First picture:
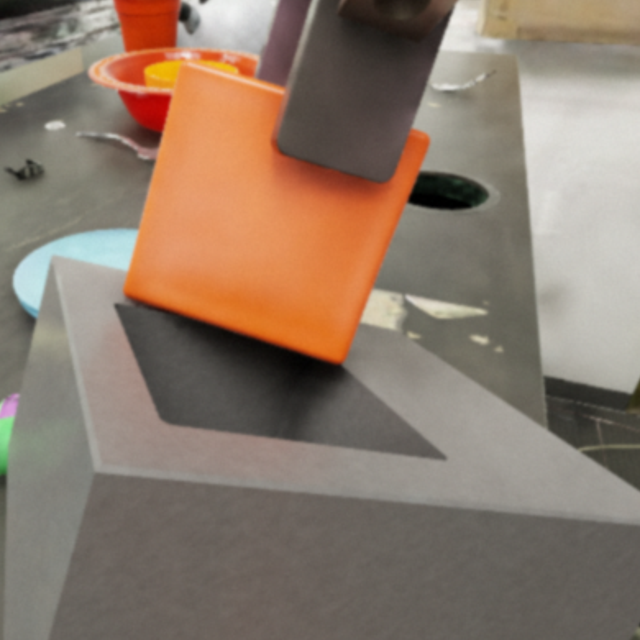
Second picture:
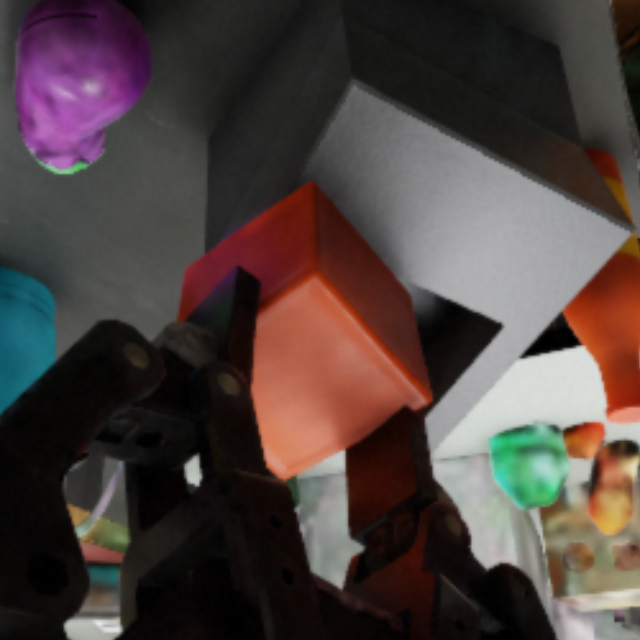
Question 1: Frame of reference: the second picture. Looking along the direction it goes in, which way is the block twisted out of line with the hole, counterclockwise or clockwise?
It's twisted 24° clockwise out of line.
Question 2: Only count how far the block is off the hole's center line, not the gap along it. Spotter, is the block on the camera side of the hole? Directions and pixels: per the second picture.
Yes
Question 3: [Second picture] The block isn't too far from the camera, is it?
No, it isn't.
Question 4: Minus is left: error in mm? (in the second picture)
-26 mm
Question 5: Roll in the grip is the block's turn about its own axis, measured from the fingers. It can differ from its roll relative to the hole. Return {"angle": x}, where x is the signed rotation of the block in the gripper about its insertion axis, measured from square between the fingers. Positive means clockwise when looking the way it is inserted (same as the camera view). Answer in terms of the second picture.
{"angle": 12}
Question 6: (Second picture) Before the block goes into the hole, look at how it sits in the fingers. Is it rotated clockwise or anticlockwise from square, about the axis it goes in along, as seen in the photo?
It's rotated clockwise from square.
